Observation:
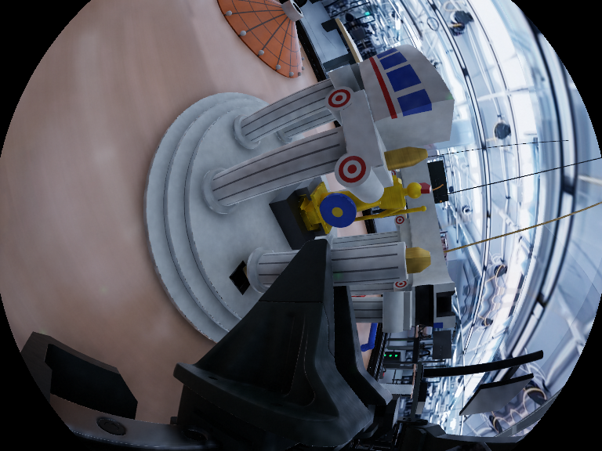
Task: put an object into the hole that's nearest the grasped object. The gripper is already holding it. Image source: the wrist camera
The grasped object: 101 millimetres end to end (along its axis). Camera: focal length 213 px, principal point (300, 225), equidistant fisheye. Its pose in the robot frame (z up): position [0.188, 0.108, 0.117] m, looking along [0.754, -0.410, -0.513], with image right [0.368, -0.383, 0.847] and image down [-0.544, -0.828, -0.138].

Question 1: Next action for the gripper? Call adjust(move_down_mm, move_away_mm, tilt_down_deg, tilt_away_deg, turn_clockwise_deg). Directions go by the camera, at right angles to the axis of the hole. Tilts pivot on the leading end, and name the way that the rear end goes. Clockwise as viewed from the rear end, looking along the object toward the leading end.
adjust(4.6, -4.1, 0, 0, -9)

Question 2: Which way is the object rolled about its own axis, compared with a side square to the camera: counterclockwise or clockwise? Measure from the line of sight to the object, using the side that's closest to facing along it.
counterclockwise

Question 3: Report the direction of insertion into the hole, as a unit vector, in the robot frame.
[0.00, 0.00, -1.00]

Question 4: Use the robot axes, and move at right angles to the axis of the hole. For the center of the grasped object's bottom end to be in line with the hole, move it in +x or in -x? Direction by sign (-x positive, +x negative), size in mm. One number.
6

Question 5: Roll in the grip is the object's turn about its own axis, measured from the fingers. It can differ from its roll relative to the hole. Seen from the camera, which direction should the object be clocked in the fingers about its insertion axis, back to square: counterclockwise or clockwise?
counterclockwise

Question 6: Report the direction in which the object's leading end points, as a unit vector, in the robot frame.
[0.00, -0.01, -1.00]

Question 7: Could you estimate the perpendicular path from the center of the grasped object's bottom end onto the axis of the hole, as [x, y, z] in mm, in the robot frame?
[-6.1, -0.5, 0.0]
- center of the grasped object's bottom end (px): (248, 270)
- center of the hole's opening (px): (242, 277)
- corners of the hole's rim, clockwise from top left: (243, 261), (254, 278), (242, 294), (229, 277)
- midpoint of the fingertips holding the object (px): (323, 255)
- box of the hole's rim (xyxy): [229, 261, 254, 294]
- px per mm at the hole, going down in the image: 1.6

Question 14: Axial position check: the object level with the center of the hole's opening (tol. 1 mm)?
yes
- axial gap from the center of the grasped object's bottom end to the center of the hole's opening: 1 mm
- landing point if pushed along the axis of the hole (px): (247, 270)
